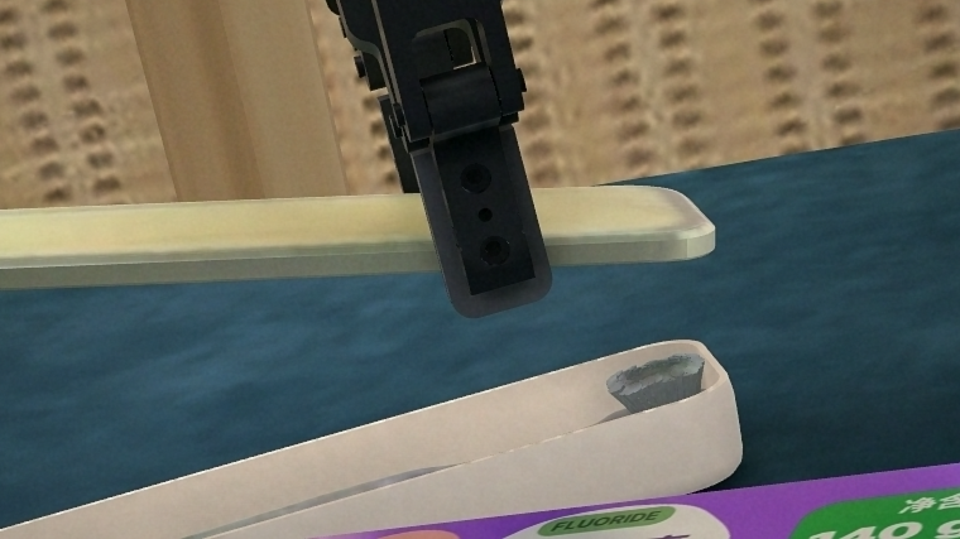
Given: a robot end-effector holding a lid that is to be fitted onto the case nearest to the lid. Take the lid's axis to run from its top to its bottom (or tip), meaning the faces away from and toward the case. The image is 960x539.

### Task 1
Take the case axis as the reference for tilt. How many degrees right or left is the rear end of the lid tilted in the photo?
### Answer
14° right.
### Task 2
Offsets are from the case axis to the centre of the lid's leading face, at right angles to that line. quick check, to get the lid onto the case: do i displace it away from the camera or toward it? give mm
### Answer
away from the camera, 1.8 mm
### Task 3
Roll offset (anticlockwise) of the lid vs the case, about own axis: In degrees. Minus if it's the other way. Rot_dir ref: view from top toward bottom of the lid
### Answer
0
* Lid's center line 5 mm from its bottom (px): (249,229)
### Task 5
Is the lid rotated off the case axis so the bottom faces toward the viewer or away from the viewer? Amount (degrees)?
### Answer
Toward, 1 degree
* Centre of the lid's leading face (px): (250,251)
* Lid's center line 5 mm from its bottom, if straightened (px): (244,230)
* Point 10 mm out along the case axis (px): (282,437)
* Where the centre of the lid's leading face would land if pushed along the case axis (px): (312,476)
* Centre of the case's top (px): (294,478)
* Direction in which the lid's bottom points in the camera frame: [0.01, 0.97, 0.23]
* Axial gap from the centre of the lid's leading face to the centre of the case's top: 52.9 mm
